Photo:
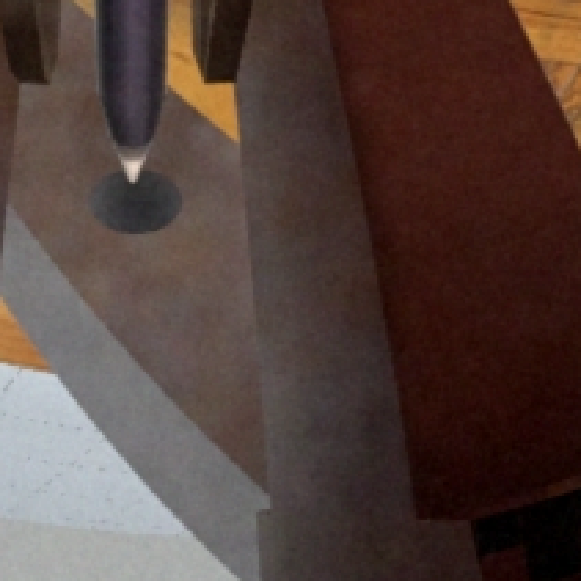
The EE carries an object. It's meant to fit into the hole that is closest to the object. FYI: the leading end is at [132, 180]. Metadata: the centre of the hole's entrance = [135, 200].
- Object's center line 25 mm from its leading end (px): [131, 29]
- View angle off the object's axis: 42°
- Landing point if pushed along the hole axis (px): [133, 215]
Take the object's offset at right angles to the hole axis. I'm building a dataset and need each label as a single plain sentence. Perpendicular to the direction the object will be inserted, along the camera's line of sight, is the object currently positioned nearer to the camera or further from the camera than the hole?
It is positioned nearer to the camera.
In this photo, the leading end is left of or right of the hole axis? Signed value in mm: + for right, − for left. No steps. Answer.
0
